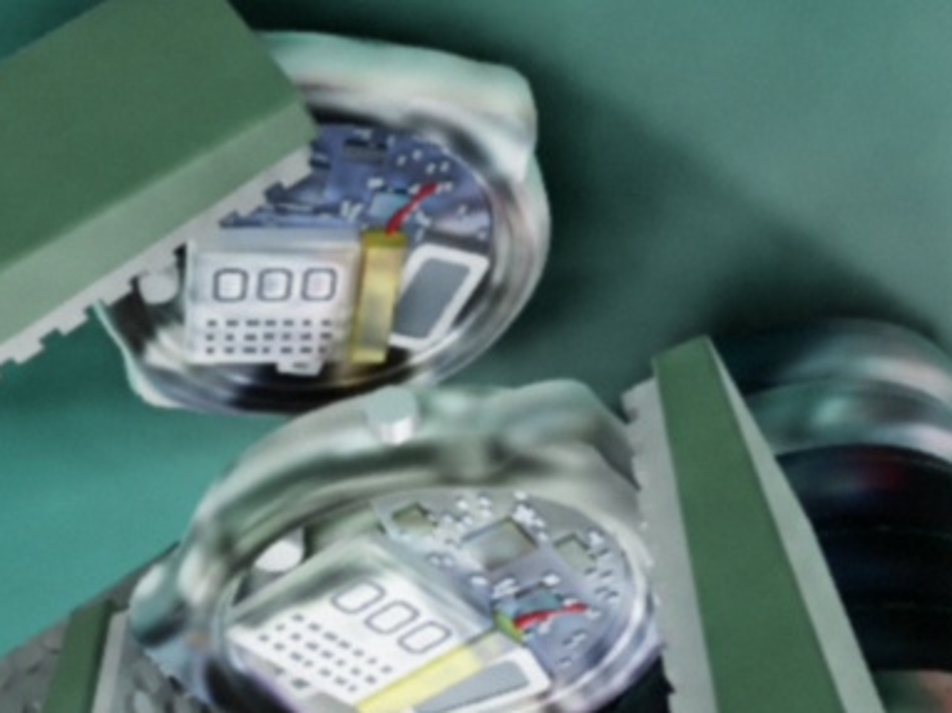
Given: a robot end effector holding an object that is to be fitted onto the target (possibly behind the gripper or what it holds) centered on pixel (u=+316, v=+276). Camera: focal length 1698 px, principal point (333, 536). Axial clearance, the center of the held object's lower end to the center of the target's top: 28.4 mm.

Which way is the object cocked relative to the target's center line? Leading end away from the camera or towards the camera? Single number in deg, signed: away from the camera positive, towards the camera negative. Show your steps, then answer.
Leading end at (423, 546)
10 mm back along its center line: (435, 636)
If it were straight, that would be at (438, 641)
The difference has a component of 4.3 px towards the camera
At about 6.04 px/mm, that's 4.3 / 6.04 = 0.7 mm
Its tail end leans asin(0.7 / 10) = 4° that way, so its leading end points away from the camera
=> +4

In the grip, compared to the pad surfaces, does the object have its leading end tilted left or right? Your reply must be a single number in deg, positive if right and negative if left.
0

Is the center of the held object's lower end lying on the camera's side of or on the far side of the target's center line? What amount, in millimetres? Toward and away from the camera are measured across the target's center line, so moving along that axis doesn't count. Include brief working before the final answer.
Leading end at (423, 546), target at (316, 276)
Gap along the axis ≈ 28.4 mm
Pushed straight on, it lands at (387, 313)
Its miss has a component of 46.4 px away from the camera
Scale that way ≈ 7.05 px/mm
Offset = 46.4 / 7.05 = 6.6 mm
=> 6.6 mm to the far side

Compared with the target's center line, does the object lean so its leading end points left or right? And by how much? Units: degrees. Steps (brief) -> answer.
Leading end at (423, 546)
10 mm back along its center line: (435, 636)
If it were straight, that would be at (438, 641)
The difference has a component of 2.8 px left
At about 11.63 px/mm, that's 2.8 / 11.63 = 0.2 mm
Its tail end leans asin(0.2 / 10) = 1° that way, so its leading end points right
=> 1° right

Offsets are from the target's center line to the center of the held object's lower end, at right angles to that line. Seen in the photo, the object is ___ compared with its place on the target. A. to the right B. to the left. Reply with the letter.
A

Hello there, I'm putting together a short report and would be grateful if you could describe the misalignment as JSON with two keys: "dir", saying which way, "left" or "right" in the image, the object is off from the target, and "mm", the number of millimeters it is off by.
{"dir": "right", "mm": 6.3}

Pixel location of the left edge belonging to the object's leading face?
(187, 575)

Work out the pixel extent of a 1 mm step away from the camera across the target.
7.3

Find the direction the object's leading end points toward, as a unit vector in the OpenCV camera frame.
[-0.07, -0.77, 0.63]

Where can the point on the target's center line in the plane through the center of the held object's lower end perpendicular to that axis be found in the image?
(346, 514)
